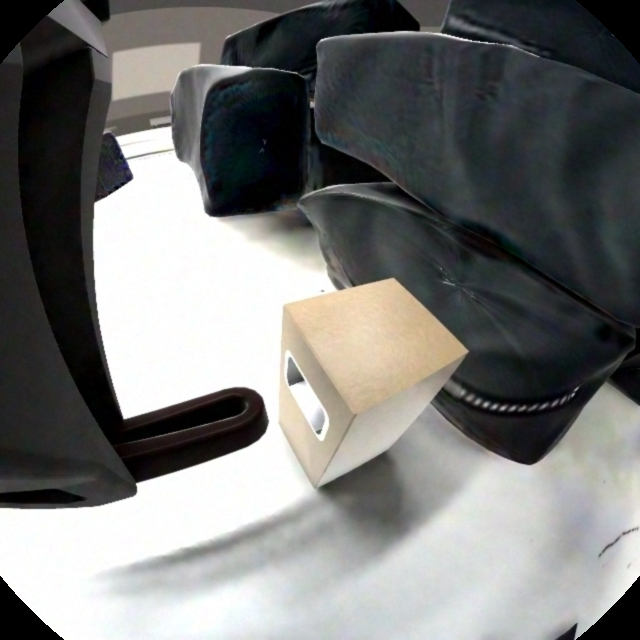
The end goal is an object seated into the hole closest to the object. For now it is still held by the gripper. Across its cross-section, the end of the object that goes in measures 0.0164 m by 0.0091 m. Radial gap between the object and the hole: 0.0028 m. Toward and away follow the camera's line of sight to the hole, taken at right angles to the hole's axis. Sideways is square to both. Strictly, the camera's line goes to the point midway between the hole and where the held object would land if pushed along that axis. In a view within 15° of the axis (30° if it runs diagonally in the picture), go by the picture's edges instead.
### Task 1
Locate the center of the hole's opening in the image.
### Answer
[303, 396]
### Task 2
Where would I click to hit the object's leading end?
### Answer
[265, 405]
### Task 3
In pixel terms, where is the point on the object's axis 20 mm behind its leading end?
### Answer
[190, 431]
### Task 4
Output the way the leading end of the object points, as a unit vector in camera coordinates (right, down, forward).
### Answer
[0.87, -0.27, 0.42]
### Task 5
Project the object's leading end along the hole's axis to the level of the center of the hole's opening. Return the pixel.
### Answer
[308, 389]
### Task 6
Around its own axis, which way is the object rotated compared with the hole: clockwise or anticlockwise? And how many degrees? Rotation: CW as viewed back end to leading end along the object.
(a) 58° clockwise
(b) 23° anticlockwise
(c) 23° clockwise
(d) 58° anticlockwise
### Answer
b
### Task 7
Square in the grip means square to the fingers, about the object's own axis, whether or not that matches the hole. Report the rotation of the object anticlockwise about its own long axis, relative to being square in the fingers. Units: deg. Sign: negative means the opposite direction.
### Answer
24
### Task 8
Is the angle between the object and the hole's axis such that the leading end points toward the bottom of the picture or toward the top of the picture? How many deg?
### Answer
1° up
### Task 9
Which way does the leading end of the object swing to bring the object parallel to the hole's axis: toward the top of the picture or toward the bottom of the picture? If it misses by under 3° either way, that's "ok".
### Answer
ok
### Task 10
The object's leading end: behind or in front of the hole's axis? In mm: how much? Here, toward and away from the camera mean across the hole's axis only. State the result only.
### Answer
6 mm in front
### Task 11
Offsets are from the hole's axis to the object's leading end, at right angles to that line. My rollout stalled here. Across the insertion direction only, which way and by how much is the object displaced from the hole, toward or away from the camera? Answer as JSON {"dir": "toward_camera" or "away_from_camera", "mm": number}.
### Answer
{"dir": "toward_camera", "mm": 6}
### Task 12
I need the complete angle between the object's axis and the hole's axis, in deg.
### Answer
1
